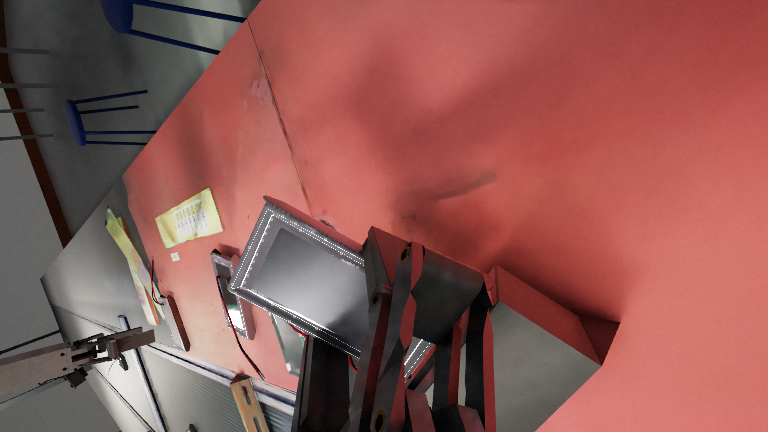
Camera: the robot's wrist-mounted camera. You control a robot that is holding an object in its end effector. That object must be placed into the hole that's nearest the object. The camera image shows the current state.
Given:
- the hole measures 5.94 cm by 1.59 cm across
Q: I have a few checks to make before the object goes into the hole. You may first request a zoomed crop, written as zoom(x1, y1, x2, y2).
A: zoom(130, 82, 480, 432)
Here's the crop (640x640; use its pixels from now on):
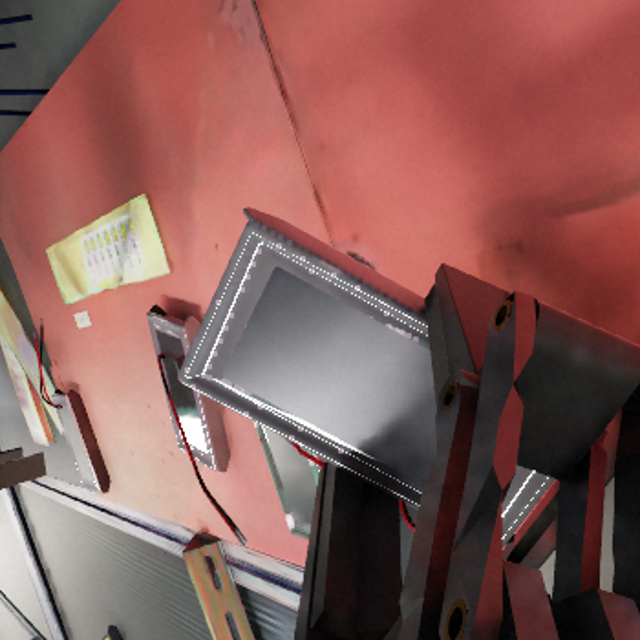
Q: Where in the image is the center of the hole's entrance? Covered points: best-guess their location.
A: [549, 513]
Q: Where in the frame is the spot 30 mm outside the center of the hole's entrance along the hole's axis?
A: [464, 456]
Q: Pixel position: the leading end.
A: [559, 479]
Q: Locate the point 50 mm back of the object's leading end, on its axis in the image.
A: [414, 400]
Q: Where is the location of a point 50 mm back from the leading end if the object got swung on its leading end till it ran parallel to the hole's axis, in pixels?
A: [421, 387]
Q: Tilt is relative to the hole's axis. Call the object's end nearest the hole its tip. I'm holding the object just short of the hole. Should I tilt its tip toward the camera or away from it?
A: Toward the camera.
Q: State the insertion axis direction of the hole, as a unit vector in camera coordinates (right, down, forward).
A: [0.84, 0.54, -0.09]
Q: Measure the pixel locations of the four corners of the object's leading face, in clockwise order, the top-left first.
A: [610, 407], [612, 416], [511, 547], [512, 535]
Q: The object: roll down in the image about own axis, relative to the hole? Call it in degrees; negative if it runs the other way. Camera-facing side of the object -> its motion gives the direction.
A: -1
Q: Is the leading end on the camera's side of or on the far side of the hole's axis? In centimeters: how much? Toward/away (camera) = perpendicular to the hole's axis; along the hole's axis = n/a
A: Can't tell exactly from this view: somewhere between 0.1 cm to the camera's side and 0.9 cm to the far side. A closer look or another angle would help.
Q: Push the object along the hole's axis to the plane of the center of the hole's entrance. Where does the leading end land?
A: [565, 483]
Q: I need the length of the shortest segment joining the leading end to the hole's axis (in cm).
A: 1.0 cm
